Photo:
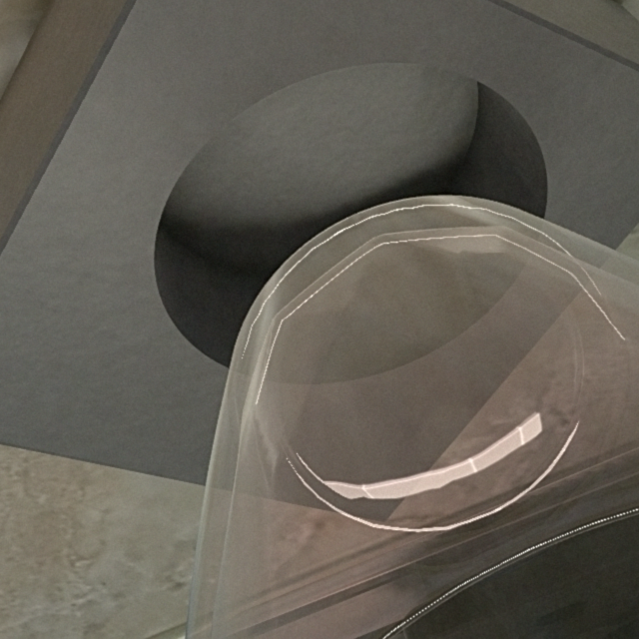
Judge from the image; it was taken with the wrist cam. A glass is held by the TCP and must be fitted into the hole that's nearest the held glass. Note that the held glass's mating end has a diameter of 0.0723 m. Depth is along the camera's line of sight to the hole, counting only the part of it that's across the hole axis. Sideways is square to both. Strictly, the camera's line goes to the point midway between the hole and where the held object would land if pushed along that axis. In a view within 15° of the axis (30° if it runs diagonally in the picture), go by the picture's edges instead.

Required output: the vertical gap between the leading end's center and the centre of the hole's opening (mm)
36.1 mm
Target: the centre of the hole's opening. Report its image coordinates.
(355, 239)
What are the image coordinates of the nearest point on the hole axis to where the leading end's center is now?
(421, 386)
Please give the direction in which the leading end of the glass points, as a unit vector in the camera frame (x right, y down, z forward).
[-0.07, -0.25, 0.97]
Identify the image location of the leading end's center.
(426, 381)
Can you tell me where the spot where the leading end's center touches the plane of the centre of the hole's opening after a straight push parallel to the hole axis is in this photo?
(358, 235)
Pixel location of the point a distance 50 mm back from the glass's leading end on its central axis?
(539, 599)
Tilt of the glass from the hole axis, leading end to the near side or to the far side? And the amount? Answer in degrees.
Far side, 20°
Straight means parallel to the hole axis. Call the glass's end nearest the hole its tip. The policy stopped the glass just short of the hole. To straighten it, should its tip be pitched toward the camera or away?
Its tip should be pitched toward the camera.
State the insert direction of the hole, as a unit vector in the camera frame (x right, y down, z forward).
[-0.19, -0.54, 0.82]
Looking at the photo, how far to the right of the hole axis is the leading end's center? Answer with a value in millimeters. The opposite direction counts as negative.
0.9
